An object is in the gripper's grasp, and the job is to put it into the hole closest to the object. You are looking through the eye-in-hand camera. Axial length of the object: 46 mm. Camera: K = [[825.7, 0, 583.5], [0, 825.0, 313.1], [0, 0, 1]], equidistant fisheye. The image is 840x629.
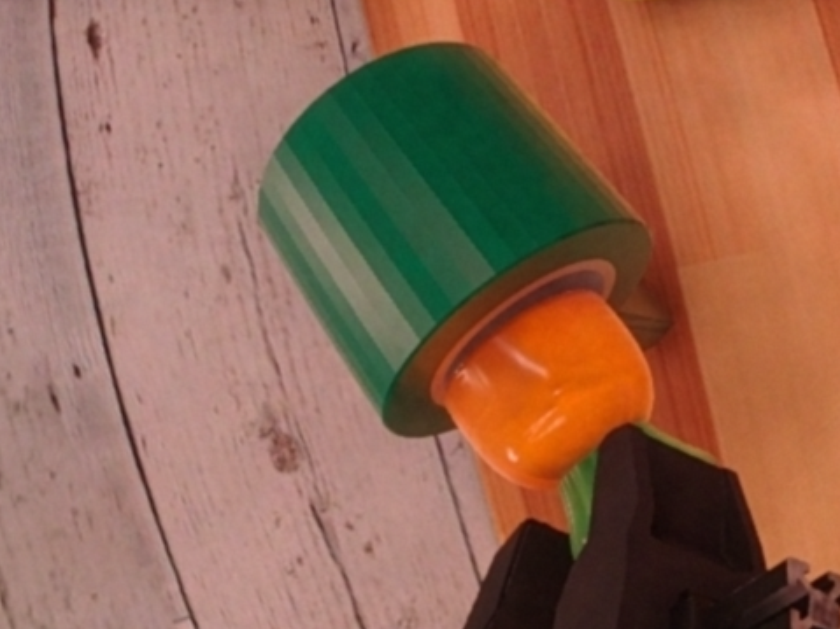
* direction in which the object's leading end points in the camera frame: [-0.58, -0.73, 0.35]
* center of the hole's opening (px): (525, 338)
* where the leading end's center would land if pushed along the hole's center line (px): (519, 348)
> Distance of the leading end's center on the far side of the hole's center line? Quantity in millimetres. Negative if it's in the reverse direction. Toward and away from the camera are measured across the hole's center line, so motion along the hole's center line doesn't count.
2.6
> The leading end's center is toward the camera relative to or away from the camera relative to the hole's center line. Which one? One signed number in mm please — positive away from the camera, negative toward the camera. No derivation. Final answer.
2.6
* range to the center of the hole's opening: 15.9 cm
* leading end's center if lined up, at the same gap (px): (529, 343)
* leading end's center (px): (522, 353)
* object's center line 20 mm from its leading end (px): (582, 433)
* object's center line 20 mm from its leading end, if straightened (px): (584, 433)
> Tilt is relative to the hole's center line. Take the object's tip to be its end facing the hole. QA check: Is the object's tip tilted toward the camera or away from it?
The tip is tilted 3° away from the camera.
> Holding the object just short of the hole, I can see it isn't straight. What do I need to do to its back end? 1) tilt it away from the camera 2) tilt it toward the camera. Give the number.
1
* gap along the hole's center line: 1.3 mm
